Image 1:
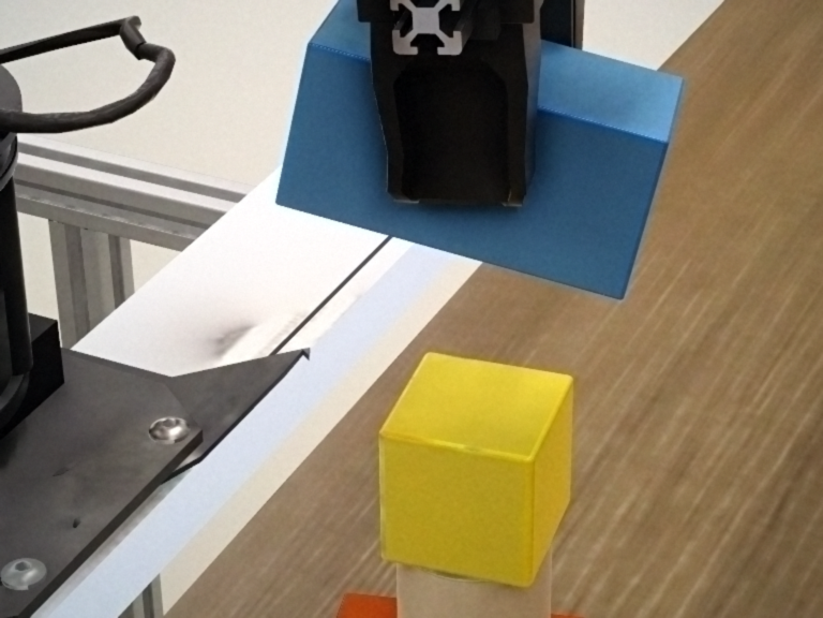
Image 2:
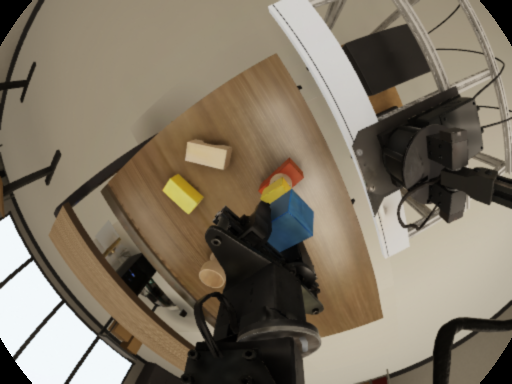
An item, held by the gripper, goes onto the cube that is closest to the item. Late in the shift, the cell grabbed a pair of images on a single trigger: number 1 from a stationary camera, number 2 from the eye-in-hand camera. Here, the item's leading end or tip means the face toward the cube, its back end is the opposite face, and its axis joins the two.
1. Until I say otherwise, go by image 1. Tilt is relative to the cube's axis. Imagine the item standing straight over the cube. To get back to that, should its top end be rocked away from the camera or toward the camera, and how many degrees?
Toward the camera, 2.6 degrees.
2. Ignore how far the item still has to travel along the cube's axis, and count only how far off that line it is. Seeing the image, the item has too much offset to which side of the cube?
The left
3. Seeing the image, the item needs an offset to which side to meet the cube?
The right
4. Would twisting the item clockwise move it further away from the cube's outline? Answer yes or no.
No
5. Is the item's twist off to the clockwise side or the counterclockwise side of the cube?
counterclockwise
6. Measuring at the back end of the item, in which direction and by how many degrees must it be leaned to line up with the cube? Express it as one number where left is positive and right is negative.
+12.3°
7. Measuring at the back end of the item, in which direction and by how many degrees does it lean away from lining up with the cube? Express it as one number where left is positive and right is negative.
-12.3°
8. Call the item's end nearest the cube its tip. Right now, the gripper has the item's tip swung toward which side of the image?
Left
